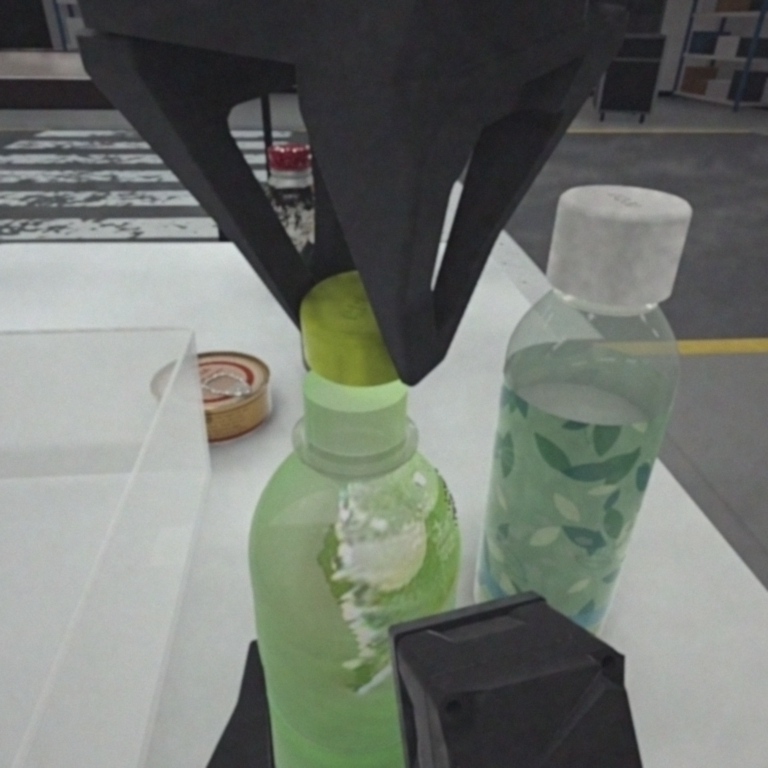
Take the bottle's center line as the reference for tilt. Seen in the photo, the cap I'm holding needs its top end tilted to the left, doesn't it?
No

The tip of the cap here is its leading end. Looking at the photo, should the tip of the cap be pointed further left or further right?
It should be pointed further left.

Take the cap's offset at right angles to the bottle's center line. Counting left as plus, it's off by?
-3 mm

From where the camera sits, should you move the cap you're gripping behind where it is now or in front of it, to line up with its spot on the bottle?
In front

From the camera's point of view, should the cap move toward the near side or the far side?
Toward the near side.

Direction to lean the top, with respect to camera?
Away from the camera.
